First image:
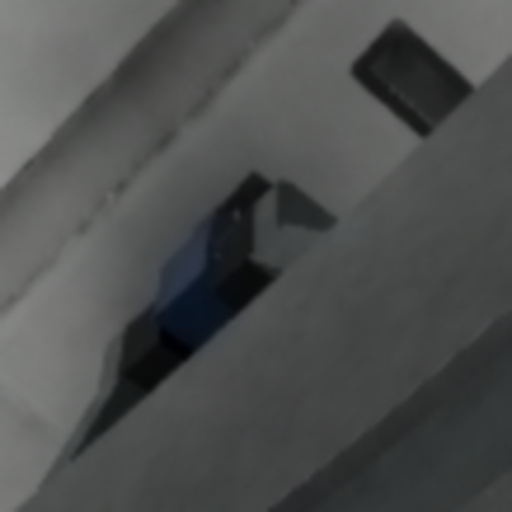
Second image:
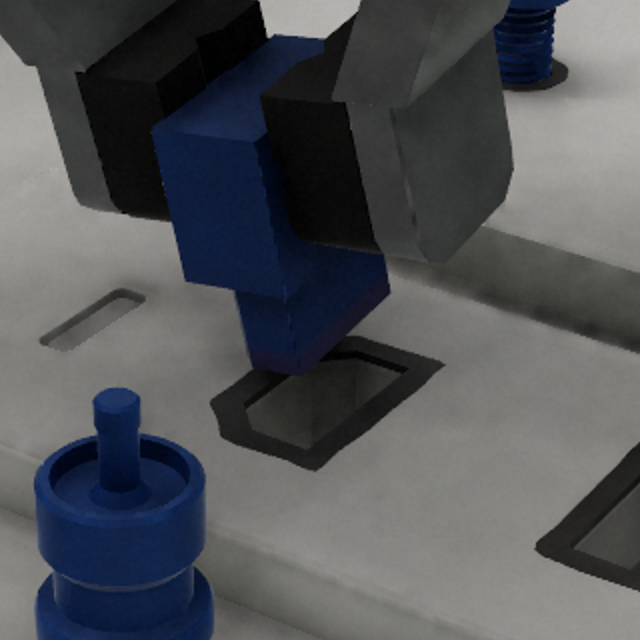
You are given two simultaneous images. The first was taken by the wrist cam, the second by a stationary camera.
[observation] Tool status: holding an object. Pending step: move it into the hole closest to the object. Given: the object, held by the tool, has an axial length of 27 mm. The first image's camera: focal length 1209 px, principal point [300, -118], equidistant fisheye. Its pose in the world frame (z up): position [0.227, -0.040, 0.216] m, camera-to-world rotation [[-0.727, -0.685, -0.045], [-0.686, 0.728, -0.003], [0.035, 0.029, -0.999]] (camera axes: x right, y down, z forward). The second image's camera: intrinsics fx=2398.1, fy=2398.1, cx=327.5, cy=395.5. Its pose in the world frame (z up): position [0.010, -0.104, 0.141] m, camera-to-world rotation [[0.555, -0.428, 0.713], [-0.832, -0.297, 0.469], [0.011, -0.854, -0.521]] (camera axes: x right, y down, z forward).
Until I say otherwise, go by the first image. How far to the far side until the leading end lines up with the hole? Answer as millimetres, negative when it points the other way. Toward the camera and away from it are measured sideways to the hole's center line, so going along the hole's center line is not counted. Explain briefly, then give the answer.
The first image: leading end at [239, 250], hole at [276, 246]
The second image: leading end at [314, 328], hole at [317, 393]
Let g be the gap along the axis, d the offset away from the first image's camera, and s the offset to the right in the first image
s ≈ -6.2 mm
In the first image it looks 0.3 mm out along the axis: 0.32 g + 0.94 d + 0.04 s = 0.3
In the second image it looks 6.5 mm out along the axis: 0.85 g - 0.09 d - 0.51 s = 6.5
Solving: g = 3.9 mm, d = -0.7 mm
=> 0.7
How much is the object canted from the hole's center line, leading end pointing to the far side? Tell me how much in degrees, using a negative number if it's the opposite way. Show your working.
Leading end at [239, 250]
20 mm back along its center line: [234, 313]
If it were straight, that would be at [238, 292]
The difference has a component of 21.7 px to the far side
At about 5.99 px/mm, that's 21.7 / 5.99 = 3.6 mm
Its back end leans asin(3.6 / 20) = 10° that way, so its leading end points to the near side
=> -10
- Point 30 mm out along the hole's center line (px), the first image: [279, 311]
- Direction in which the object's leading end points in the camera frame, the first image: [0.00, -0.21, 0.98]
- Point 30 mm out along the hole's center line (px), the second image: [320, 115]
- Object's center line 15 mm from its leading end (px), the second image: [287, 195]
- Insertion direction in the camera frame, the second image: [-0.01, 0.85, 0.52]
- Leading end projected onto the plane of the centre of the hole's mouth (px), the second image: [314, 361]
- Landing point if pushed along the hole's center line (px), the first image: [240, 242]
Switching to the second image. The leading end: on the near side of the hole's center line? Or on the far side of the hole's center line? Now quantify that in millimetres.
Far side, 6.2 mm
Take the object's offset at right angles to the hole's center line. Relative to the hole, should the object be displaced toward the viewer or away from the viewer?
Toward the viewer
